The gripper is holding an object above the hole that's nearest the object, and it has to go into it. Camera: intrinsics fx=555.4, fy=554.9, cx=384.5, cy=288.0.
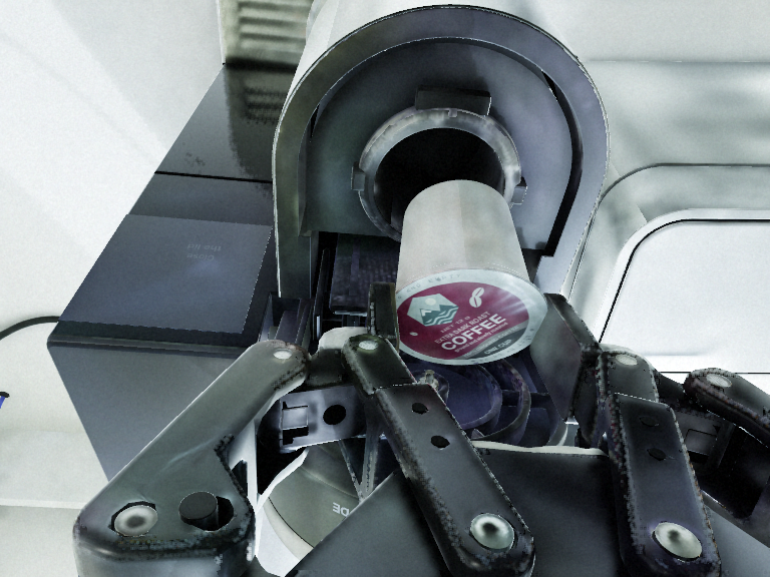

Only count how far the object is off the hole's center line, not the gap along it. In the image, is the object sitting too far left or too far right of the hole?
Right
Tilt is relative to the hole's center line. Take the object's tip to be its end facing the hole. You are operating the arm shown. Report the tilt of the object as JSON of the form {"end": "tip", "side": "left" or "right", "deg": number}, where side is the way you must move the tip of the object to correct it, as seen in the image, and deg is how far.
{"end": "tip", "side": "left", "deg": 2.4}
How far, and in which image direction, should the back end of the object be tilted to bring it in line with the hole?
2.4° to the right
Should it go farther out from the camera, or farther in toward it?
Farther in toward the camera, 9.6 mm.
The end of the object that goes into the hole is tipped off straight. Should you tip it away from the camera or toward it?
away
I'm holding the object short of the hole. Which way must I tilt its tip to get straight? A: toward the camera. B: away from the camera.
B
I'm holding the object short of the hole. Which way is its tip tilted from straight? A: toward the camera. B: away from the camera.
A
